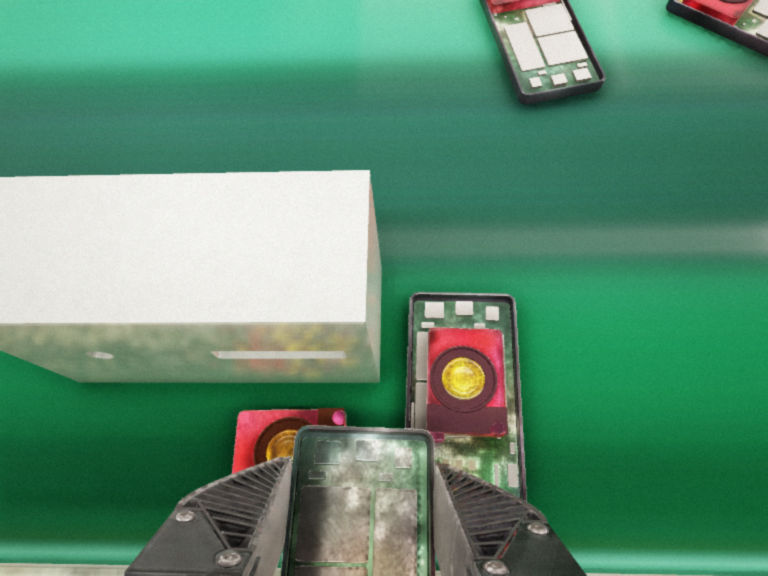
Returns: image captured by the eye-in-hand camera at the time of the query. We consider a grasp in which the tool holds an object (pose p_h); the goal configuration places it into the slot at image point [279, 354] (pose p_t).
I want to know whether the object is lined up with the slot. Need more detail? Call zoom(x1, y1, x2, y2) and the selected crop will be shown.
zoom(110, 126, 560, 576)
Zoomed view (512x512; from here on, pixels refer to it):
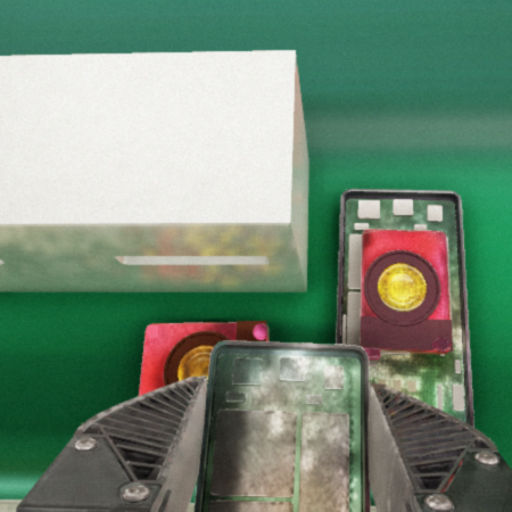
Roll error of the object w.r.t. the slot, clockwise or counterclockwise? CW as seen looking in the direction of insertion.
clockwise
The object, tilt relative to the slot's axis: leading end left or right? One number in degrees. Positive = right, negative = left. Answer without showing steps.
+1
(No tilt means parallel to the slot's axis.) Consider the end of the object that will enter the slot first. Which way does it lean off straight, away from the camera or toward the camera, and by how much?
Away from the camera, 3°
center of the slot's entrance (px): x=192, y=260
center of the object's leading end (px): x=290, y=344
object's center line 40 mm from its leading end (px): x=285, y=483
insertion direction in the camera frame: [0.01, -0.92, 0.40]
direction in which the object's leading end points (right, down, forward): [0.02, -0.89, 0.45]
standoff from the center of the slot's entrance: 27.2 mm
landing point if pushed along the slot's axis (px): x=292, y=263
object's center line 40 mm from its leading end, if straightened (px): x=286, y=483
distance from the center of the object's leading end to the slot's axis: 33.8 mm
